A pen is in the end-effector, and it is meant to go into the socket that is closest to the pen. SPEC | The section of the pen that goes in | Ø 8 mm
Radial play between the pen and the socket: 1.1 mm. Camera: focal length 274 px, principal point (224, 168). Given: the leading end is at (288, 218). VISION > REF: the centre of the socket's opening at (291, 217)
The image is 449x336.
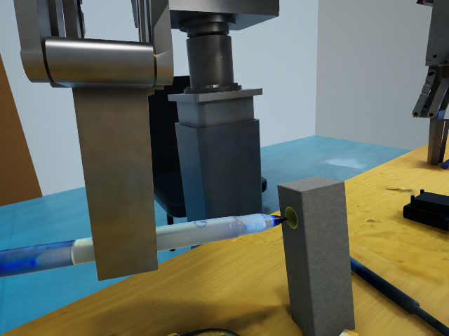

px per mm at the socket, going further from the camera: 1.0
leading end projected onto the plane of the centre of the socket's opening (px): (291, 217)
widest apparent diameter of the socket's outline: 21 px
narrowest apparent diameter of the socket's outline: 10 px
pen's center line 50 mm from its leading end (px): (190, 233)

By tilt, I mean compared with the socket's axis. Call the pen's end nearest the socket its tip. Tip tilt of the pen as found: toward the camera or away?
As found, the tip is tilted 1.7° away from the camera.

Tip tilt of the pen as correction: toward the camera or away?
As correction, the tip should be tilted 1.7° toward the camera.

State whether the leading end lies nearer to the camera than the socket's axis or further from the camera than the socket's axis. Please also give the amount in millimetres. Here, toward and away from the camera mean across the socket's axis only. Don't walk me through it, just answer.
0 mm
